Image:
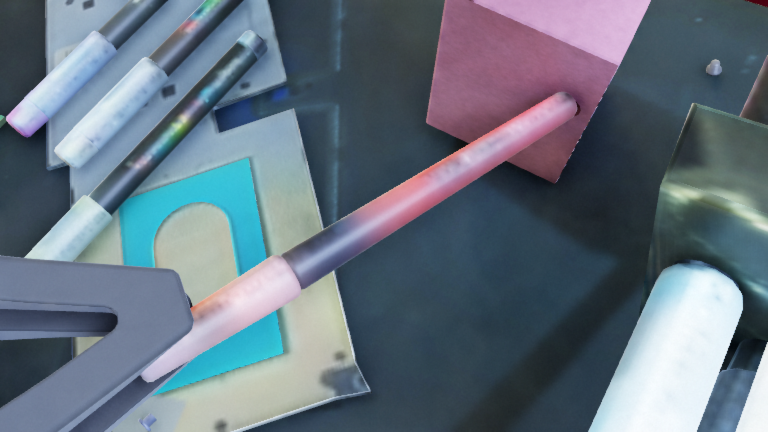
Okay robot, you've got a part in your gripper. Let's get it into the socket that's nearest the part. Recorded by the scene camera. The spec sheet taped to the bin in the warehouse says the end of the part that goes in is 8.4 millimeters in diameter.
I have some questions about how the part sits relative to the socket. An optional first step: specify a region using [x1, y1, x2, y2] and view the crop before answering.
[490, 60, 630, 200]
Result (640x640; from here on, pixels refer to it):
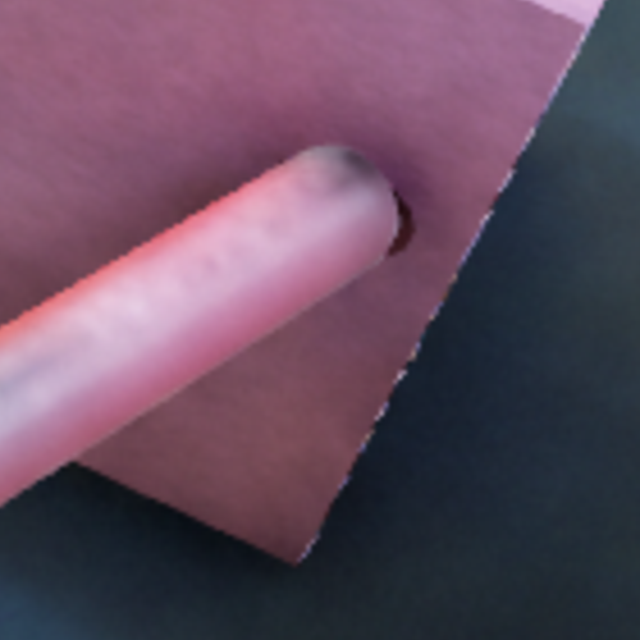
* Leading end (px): [365, 192]
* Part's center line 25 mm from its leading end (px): [41, 390]
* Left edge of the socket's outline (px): [268, 175]
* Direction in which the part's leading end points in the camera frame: [0.81, -0.50, 0.30]
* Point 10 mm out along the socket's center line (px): [276, 335]
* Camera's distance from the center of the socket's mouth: 22.2 cm
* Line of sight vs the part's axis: 57 degrees
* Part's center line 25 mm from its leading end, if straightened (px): [197, 525]
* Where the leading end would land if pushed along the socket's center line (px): [375, 172]

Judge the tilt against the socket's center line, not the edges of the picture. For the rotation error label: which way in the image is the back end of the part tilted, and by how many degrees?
Left, 27°

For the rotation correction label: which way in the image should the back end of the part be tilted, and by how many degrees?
Right, 27°

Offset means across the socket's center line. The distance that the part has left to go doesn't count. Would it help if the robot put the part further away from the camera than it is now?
Yes

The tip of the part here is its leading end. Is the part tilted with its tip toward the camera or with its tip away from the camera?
It's tilted 3° with its tip away from the camera.
